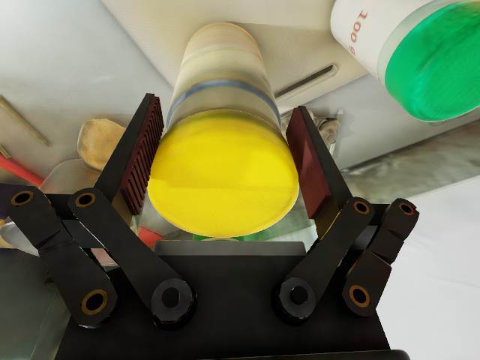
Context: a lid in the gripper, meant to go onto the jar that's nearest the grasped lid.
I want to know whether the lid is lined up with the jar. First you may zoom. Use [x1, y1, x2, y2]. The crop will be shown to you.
[70, 80, 320, 330]
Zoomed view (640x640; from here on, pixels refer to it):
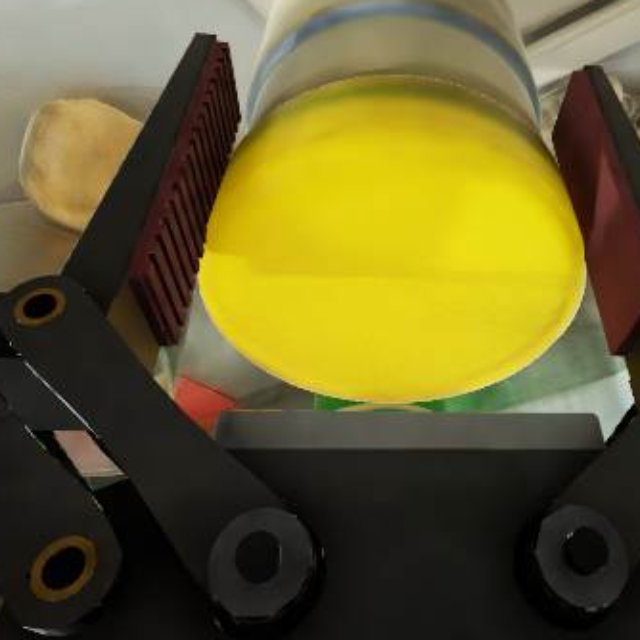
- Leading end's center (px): (396, 230)
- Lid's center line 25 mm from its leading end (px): (396, 301)
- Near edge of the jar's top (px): (395, 63)
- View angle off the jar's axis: 43°
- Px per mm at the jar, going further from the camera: 2.6
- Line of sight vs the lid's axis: 43°
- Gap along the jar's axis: 9 mm
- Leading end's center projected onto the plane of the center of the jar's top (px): (396, 208)
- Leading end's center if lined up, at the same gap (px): (398, 227)
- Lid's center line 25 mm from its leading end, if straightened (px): (397, 304)

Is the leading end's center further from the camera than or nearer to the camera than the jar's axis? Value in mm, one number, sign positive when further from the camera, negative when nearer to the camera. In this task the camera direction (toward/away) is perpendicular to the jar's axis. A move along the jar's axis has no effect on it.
1

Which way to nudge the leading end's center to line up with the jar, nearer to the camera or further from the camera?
Nearer

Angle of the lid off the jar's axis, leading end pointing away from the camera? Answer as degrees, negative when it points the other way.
3

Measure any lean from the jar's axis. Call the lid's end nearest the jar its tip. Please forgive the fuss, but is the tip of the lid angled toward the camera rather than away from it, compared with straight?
No
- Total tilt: 3°
